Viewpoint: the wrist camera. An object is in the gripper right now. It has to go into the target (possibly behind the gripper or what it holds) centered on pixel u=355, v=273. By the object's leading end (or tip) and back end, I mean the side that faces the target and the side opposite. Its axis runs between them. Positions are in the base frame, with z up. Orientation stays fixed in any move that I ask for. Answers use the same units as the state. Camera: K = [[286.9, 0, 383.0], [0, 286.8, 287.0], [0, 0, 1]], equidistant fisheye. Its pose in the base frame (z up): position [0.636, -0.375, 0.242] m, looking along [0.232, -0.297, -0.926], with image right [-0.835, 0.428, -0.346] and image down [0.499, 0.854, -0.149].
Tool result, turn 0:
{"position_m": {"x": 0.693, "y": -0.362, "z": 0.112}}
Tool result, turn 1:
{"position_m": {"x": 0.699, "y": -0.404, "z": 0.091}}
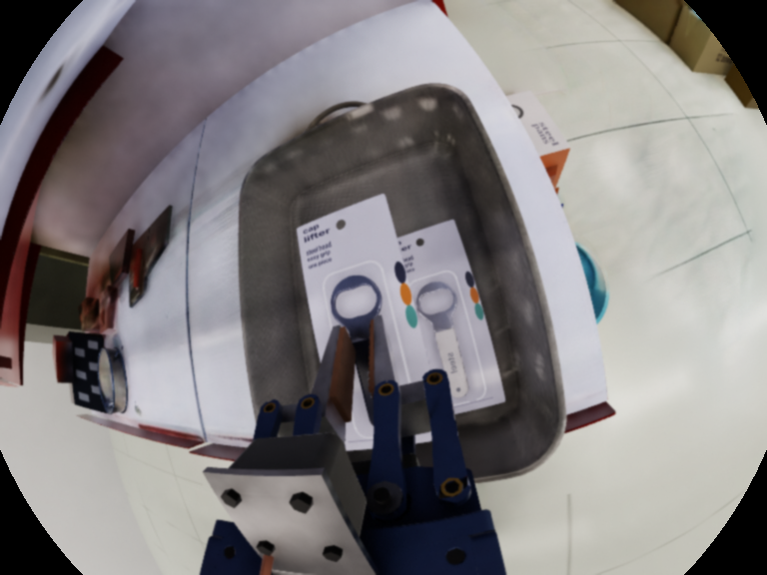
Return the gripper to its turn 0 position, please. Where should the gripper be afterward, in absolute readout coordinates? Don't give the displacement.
{"x": 0.693, "y": -0.362, "z": 0.112}

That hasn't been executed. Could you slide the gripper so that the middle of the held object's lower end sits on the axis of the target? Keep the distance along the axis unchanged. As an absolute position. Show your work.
Now at {"x": 0.699, "y": -0.404, "z": 0.091}
Move by {"x": -0.006, "y": -0.037, "z": 0.000}
x: 0.699 - 0.006 = 0.693
y: -0.404 - 0.037 = -0.441
z: 0.091 + 0.000 = 0.091
So: {"x": 0.693, "y": -0.441, "z": 0.091}
